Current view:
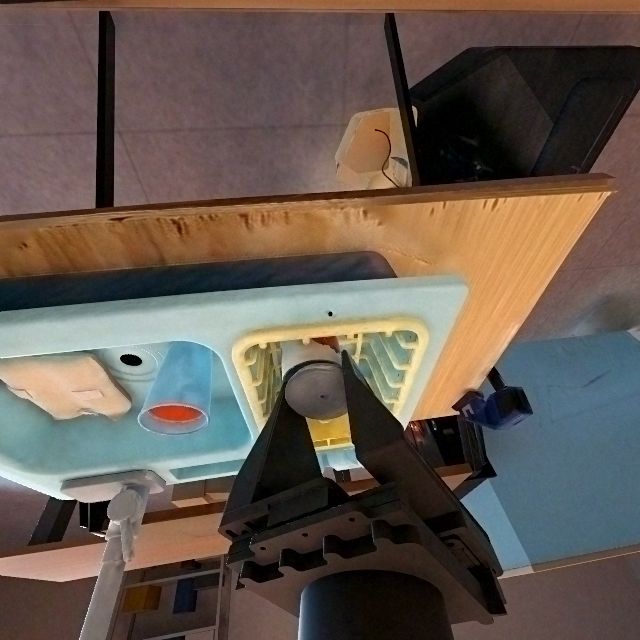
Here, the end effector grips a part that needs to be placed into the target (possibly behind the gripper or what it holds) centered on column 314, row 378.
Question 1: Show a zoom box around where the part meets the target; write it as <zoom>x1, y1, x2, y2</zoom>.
<zoom>250, 310, 390, 450</zoom>
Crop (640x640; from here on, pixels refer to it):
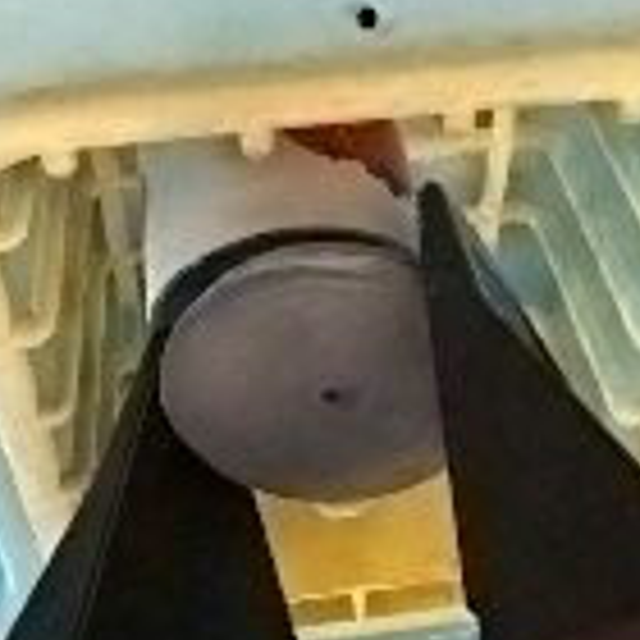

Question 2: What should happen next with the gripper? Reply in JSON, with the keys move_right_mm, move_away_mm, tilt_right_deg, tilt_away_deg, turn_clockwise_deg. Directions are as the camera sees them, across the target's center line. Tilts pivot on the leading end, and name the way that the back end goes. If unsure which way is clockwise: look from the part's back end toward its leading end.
{"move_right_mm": -4.3, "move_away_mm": 10.6, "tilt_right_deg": 7, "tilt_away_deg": 13, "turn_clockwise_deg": 0}
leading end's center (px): (330, 353)
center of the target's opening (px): (293, 313)
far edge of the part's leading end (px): (341, 453)
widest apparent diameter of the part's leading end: 295 px
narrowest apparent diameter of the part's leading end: 212 px
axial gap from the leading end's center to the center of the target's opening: 14 mm
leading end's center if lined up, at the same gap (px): (306, 397)
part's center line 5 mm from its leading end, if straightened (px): (335, 385)
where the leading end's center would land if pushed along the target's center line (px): (316, 268)
